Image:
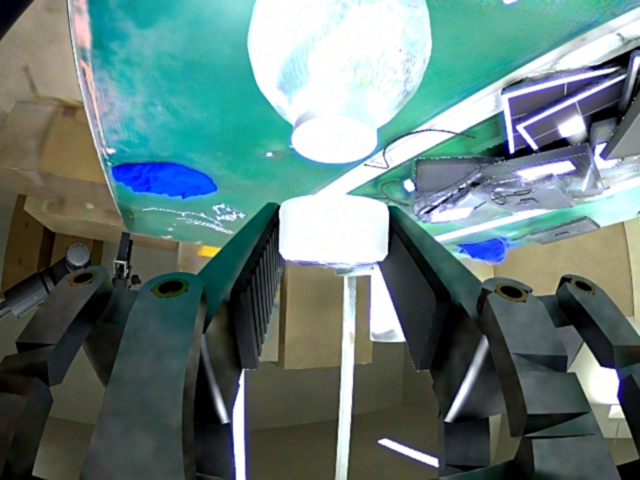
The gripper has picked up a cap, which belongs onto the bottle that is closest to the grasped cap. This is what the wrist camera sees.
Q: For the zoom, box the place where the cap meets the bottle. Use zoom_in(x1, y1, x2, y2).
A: zoom_in(170, 50, 430, 310)
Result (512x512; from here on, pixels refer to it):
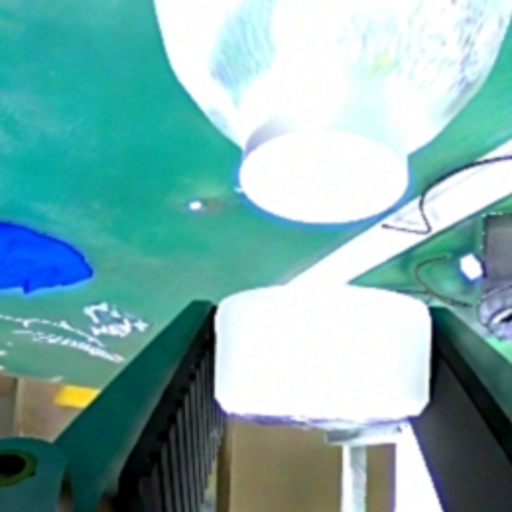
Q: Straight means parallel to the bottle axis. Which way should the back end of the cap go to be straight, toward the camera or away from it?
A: Toward the camera, by 8°.
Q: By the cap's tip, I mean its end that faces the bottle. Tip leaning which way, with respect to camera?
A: Toward the camera.
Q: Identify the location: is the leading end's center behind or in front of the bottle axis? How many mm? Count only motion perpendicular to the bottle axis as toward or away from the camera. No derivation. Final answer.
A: Behind, 2.5 mm
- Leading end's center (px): (323, 311)
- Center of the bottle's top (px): (323, 182)
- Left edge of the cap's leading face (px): (217, 309)
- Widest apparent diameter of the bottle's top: 166 px
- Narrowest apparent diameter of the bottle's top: 91 px
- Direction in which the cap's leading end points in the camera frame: [0.03, -0.99, 0.11]
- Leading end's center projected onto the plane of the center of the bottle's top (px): (325, 189)
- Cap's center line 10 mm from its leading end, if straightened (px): (322, 368)
